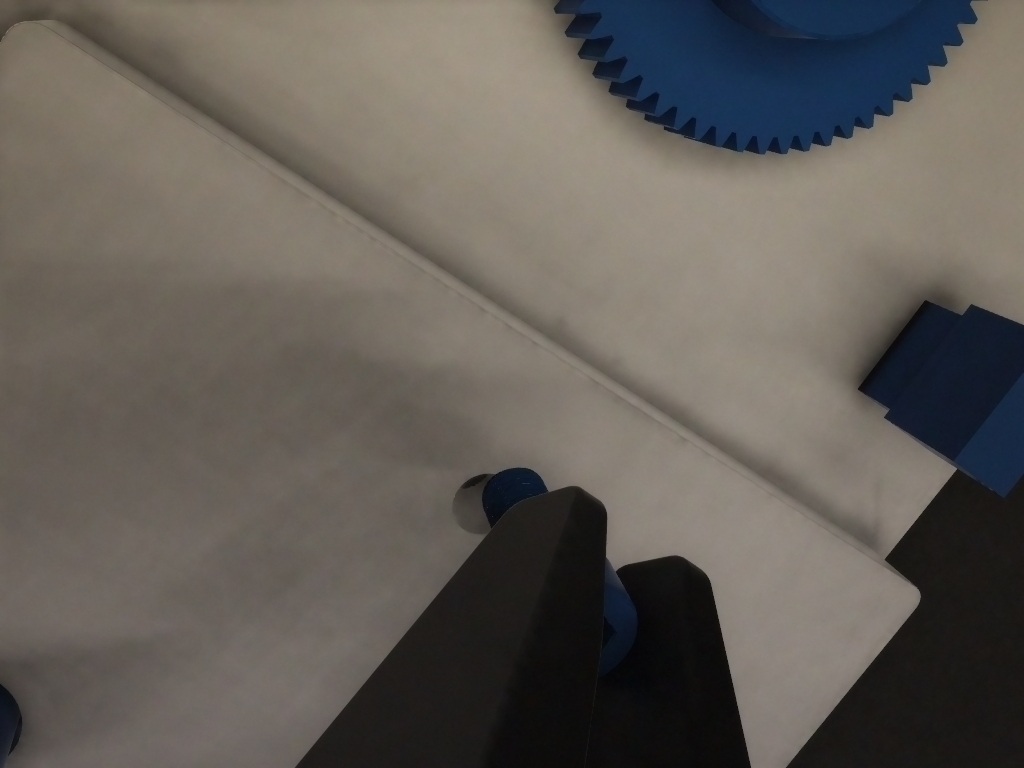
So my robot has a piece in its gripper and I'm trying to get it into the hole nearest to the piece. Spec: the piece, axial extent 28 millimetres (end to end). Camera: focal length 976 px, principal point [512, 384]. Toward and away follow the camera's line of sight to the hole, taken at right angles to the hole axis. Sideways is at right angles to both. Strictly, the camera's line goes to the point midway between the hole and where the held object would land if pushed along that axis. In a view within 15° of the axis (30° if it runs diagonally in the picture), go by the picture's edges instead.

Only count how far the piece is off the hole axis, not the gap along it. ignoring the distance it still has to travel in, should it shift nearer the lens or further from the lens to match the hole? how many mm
further from the lens, 5 mm

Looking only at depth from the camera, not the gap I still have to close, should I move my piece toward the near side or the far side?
Toward the far side.

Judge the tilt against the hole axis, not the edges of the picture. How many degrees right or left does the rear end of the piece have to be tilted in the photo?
3.1° right.

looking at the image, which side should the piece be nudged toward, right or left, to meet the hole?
left

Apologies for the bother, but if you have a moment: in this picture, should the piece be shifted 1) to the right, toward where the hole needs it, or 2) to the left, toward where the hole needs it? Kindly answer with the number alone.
2
